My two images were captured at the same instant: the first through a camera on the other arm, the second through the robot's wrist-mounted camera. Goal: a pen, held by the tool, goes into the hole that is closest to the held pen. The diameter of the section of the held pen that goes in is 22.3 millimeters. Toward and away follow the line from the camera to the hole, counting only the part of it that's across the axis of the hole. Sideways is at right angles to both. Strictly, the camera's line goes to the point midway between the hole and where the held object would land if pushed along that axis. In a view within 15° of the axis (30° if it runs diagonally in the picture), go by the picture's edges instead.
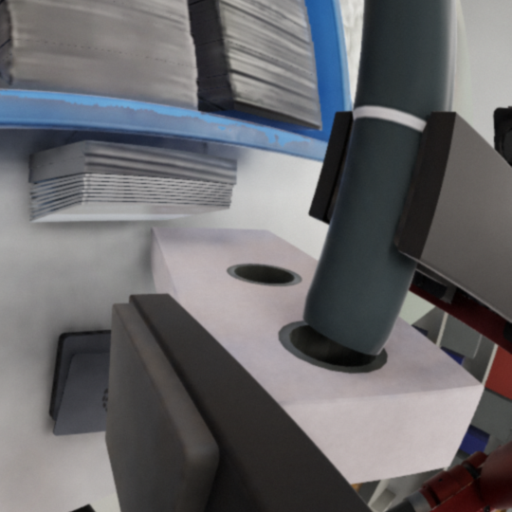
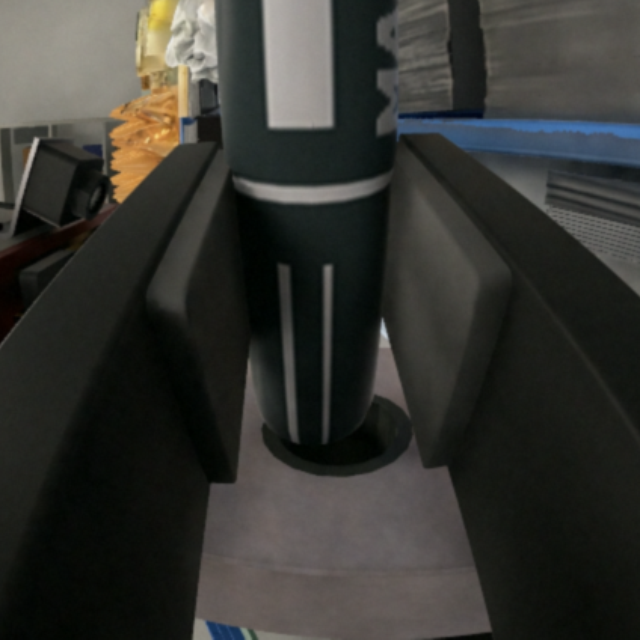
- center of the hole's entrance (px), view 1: (333, 343)
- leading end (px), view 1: (341, 333)
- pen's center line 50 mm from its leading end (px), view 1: (401, 119)
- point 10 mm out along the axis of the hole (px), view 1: (341, 304)
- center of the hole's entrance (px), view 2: (337, 426)
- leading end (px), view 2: (313, 402)
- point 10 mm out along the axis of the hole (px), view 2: (338, 384)
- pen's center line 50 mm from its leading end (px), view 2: (309, 145)
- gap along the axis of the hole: 0.005 m
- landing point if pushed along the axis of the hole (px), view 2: (314, 421)
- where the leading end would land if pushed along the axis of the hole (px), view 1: (336, 352)

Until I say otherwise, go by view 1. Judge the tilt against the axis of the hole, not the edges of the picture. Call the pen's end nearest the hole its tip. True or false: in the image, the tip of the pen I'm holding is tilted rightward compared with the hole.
False

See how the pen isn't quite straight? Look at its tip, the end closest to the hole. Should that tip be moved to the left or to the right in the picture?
Right

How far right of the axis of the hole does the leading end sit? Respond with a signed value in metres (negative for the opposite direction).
0.001

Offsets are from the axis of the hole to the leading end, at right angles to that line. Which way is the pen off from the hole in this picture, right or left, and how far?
Right, 1 mm

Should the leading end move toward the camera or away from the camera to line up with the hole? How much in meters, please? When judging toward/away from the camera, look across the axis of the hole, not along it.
away, 0.005 m

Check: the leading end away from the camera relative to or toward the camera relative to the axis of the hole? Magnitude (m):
toward, 0.005 m
